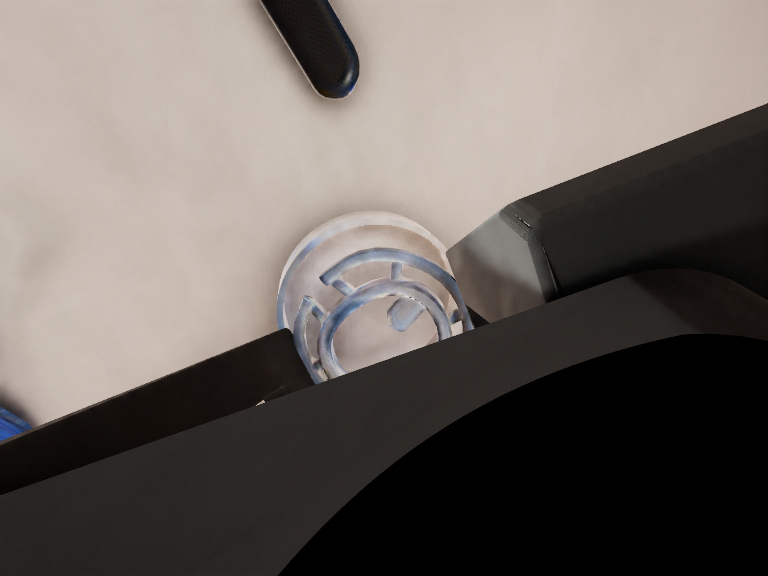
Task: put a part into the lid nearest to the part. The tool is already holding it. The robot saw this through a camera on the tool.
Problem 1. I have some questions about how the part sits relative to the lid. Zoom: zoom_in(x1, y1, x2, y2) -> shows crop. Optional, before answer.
zoom_in(180, 140, 560, 520)
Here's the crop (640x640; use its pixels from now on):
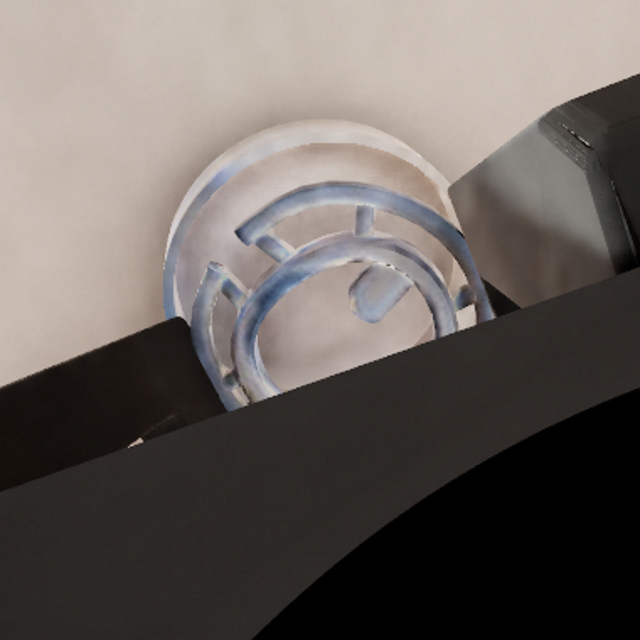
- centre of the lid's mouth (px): [326, 288]
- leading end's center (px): [339, 329]
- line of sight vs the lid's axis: 27°
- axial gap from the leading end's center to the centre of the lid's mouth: 17.3 mm
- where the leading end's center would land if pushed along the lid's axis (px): [317, 274]
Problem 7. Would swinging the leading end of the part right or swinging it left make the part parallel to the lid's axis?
left
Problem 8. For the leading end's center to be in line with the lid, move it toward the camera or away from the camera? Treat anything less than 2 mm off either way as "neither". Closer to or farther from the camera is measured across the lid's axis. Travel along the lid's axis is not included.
away
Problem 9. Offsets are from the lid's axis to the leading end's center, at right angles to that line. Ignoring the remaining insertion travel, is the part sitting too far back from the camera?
No.
